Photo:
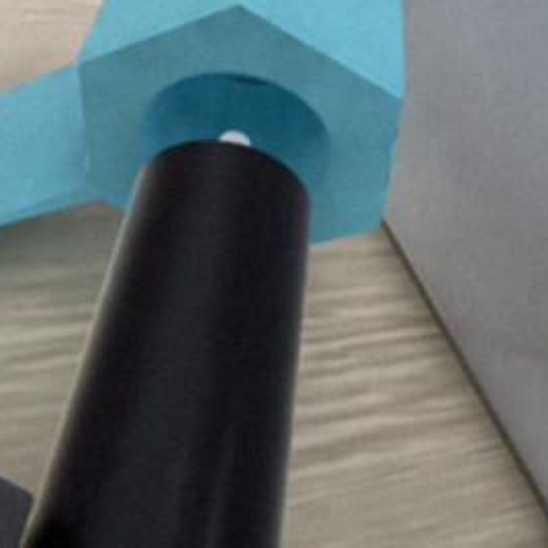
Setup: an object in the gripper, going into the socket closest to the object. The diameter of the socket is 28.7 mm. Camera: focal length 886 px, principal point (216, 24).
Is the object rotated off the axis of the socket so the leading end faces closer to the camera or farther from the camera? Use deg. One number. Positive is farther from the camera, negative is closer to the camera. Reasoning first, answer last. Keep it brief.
Leading end at (234, 142)
50 mm back along its center line: (164, 494)
If it were straight, that would be at (166, 492)
The difference has a component of 3.1 px farther from the camera
At about 4.96 px/mm, that's 3.1 / 4.96 = 0.6 mm
Its rear end leans asin(0.6 / 50) = 1° that way, so its leading end points closer to the camera
So: -1
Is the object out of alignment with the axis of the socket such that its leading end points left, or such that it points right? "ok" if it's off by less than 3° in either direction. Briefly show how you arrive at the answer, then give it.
Leading end at (234, 142)
50 mm back along its center line: (164, 494)
If it were straight, that would be at (166, 492)
The difference has a component of 1.3 px left
At about 10.19 px/mm, that's 1.3 / 10.19 = 0.1 mm
Its rear end leans asin(0.1 / 50) = 0° that way
So: ok
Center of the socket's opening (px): (233, 149)
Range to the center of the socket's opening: 13.1 cm
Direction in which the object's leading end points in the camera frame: [0.15, -0.59, 0.79]
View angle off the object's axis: 45°
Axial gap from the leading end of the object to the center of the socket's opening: 1.1 mm
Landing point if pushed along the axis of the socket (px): (236, 137)
